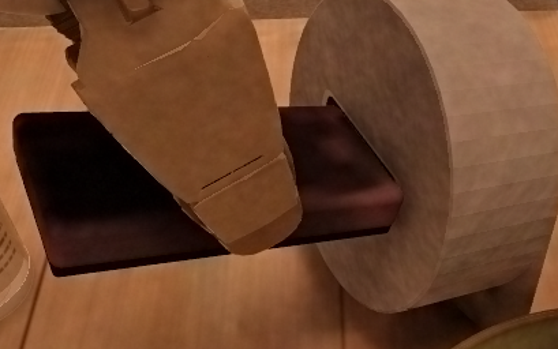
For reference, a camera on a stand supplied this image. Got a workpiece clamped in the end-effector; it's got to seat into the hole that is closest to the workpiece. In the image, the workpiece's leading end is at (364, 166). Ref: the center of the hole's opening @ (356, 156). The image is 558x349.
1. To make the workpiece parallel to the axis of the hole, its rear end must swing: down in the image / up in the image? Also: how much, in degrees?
Down, 4°
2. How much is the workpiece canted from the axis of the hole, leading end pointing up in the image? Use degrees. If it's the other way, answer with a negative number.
-4
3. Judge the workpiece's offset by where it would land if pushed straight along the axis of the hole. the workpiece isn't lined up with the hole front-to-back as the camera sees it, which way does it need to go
back, away from the camera
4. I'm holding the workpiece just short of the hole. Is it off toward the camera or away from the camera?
It's off toward the camera.
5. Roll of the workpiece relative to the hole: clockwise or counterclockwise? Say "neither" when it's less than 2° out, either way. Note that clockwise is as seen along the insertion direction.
neither
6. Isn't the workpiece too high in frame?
No
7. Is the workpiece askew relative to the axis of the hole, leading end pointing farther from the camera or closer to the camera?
Farther
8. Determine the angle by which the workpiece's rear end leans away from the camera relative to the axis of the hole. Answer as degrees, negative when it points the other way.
-3
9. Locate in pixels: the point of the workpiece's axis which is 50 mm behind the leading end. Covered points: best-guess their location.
(253, 175)
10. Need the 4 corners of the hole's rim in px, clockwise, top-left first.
(328, 92), (398, 183), (385, 224), (320, 133)
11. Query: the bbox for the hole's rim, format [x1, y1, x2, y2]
[320, 92, 398, 224]
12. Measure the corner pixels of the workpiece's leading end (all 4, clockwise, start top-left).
(339, 104), (408, 195), (392, 233), (327, 141)
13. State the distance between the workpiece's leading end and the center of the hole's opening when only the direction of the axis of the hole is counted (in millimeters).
1.7 mm
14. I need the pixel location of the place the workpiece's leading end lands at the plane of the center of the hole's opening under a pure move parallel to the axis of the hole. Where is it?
(368, 166)
